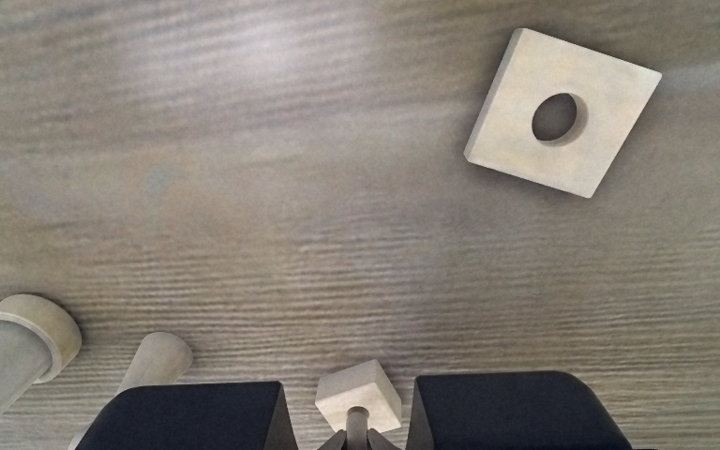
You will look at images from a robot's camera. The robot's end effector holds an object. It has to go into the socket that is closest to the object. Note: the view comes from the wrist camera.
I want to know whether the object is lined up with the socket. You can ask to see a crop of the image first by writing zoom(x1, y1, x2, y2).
zoom(300, 320, 430, 450)
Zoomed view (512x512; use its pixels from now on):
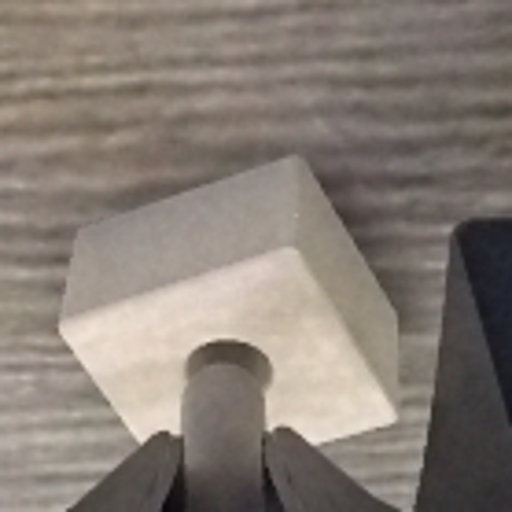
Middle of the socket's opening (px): (229, 374)
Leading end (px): (223, 403)
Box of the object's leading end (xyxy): [181, 360, 265, 446]
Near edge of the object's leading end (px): (226, 360)
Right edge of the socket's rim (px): (272, 378)
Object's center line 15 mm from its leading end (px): (223, 471)
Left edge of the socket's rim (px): (185, 370)
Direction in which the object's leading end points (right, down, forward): [-0.01, 0.04, 1.00]
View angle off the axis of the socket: 50 degrees
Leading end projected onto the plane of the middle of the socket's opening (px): (230, 314)
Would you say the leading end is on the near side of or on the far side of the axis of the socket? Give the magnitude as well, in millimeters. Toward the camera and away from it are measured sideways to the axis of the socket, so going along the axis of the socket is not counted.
9 mm to the near side
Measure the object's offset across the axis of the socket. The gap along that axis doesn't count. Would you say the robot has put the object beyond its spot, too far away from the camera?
No
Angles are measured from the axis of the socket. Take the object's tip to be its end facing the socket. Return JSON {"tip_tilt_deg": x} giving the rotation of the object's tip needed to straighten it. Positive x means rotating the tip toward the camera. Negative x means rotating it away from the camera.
{"tip_tilt_deg": 28}
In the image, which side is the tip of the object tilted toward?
Left
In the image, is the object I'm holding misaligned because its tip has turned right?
No
